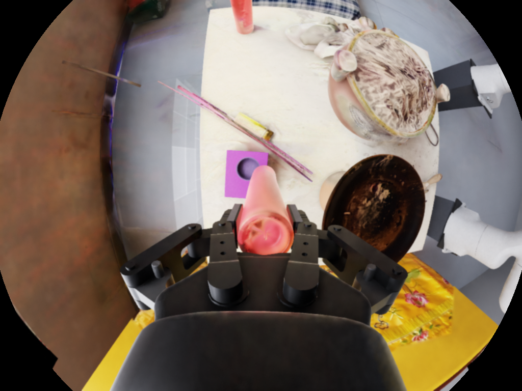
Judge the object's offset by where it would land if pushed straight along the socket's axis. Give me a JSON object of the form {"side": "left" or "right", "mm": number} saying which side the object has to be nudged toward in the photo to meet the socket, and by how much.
{"side": "left", "mm": 27}
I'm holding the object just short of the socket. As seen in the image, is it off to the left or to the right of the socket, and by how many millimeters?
To the right, 27 mm
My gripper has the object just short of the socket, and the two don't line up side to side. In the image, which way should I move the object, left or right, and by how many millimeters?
Left, 27 mm
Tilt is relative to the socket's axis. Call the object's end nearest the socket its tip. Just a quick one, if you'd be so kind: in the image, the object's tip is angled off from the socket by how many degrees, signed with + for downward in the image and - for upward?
-5°
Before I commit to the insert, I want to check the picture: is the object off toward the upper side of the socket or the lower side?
It's off toward the lower side in the picture.
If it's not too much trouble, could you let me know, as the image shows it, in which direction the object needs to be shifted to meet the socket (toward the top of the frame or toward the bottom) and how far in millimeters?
Toward the top of the frame, 10 mm
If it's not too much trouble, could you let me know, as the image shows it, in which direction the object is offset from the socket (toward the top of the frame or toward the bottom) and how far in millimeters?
Toward the bottom of the frame, 10 mm
